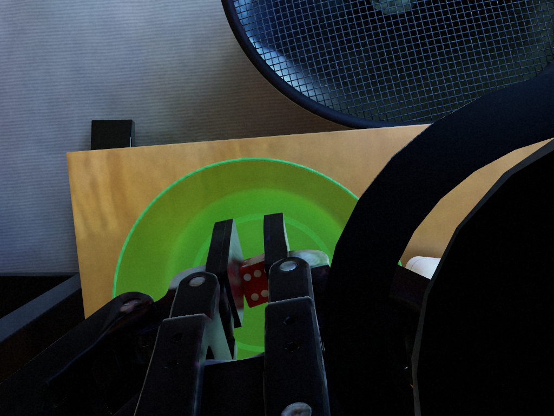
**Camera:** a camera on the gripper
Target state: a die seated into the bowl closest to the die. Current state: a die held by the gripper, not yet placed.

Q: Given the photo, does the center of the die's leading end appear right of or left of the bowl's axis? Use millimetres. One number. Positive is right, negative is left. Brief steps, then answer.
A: Leading end at (263, 272), bowl at (258, 307)
Gap along the axis ≈ 11.1 mm
Pushed straight in, it lands at (264, 266)
Its miss has a component of 5.7 px right
Scale that way ≈ 2.49 px/mm
Offset = 5.7 / 2.49 = 2.3 mm
Answer: 2.3
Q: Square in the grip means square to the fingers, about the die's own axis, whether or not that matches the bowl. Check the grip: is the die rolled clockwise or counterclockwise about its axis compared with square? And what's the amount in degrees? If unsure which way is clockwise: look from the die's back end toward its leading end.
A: Counterclockwise, 10 deg
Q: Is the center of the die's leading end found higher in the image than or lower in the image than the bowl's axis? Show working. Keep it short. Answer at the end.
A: Leading end at (263, 272), bowl at (258, 307)
Gap along the axis ≈ 11.1 mm
Pushed straight in, it lands at (264, 266)
Its miss has a component of 41.0 px up in the image
Scale that way ≈ 2.45 px/mm
Offset = 41.0 / 2.45 = 16.7 mm
Answer: Higher
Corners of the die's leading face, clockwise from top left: (238, 261), (274, 248), (287, 284), (251, 296)
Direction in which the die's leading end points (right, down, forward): [0.02, -0.14, 0.99]
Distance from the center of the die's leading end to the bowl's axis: 16.9 mm
